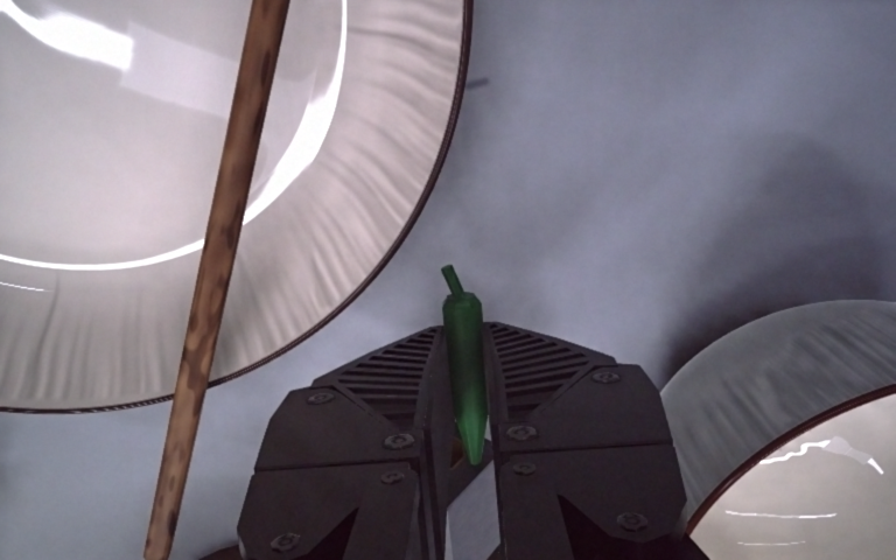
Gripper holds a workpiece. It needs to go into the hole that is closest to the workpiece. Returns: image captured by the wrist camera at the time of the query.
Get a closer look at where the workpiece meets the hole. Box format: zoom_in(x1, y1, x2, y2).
zoom_in(360, 340, 560, 540)
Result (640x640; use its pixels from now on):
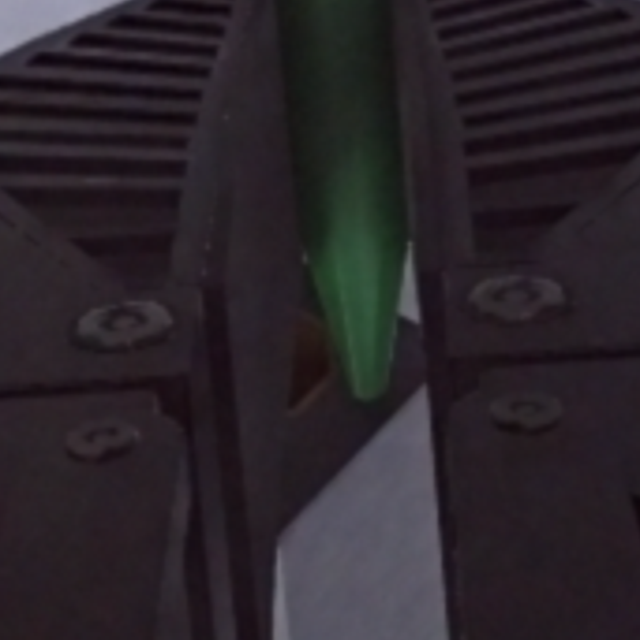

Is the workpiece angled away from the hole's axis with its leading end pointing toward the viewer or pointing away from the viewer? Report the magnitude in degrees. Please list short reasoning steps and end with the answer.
If it were straight, the workpiece would be seen about 43° from end-on
It's seen about 58° from end-on
Its rear end leans 58 - 43 = 15° away from the viewer, so its leading end points toward the viewer
So: 15 deg toward

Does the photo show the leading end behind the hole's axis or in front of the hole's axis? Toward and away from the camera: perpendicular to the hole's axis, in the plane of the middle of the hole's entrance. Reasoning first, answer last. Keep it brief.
Leading end at (368, 392), hole at (257, 358)
Gap along the axis ≈ 0.8 mm
Pushed straight in, it lands at (369, 399)
Its miss has a component of 51.7 px toward the viewer
Scale that way ≈ 8.68 px/mm
Offset = 51.7 / 8.68 = 6.0 mm
So: in front

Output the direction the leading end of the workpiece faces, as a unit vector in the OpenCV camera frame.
[0.09, 0.96, 0.26]

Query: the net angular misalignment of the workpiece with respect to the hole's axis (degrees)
15
